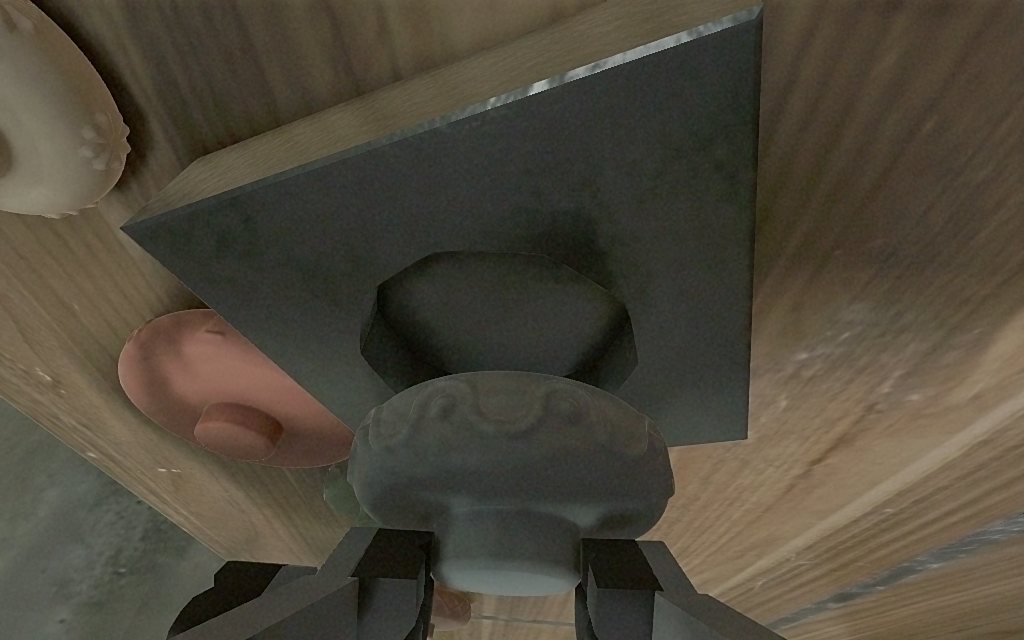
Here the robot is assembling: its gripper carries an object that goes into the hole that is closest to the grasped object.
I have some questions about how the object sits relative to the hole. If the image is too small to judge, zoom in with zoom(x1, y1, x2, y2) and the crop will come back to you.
zoom(240, 110, 770, 640)
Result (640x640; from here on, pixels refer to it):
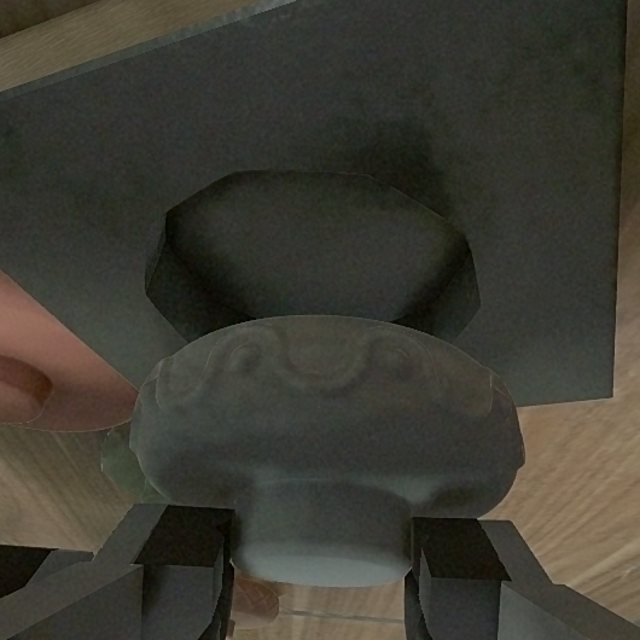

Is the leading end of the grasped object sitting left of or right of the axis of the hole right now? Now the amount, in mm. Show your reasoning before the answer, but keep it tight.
Leading end at (328, 396), hole at (310, 299)
Gap along the axis ≈ 20.3 mm
Pushed straight in, it lands at (335, 303)
Its miss has a component of 25.4 px right
Scale that way ≈ 5.04 px/mm
Offset = 25.4 / 5.04 = 5.0 mm
=> 5.0 mm right

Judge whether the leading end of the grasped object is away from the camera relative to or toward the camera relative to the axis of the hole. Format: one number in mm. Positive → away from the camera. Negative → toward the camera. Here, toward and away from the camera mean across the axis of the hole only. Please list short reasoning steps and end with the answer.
Leading end at (328, 396), hole at (310, 299)
Gap along the axis ≈ 20.3 mm
Pushed straight in, it lands at (335, 303)
Its miss has a component of 1.6 px away from the camera
Scale that way ≈ 3.12 px/mm
Offset = 1.6 / 3.12 = 0.5 mm
=> 0.5

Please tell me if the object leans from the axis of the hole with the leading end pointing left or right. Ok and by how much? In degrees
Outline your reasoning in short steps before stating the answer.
Leading end at (328, 396)
20 mm back along its center line: (322, 520)
If it were straight, that would be at (320, 518)
The difference has a component of 2.4 px right
At about 6.7 px/mm, that's 2.4 / 6.7 = 0.4 mm
Its tail end leans asin(0.4 / 20) = 1° that way, so its leading end points left
=> 1° left

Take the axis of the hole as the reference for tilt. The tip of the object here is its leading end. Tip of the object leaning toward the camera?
Yes

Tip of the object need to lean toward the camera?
No
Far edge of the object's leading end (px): (321, 452)
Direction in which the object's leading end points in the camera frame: [0.05, -0.77, 0.64]
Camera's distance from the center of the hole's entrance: 10.9 cm
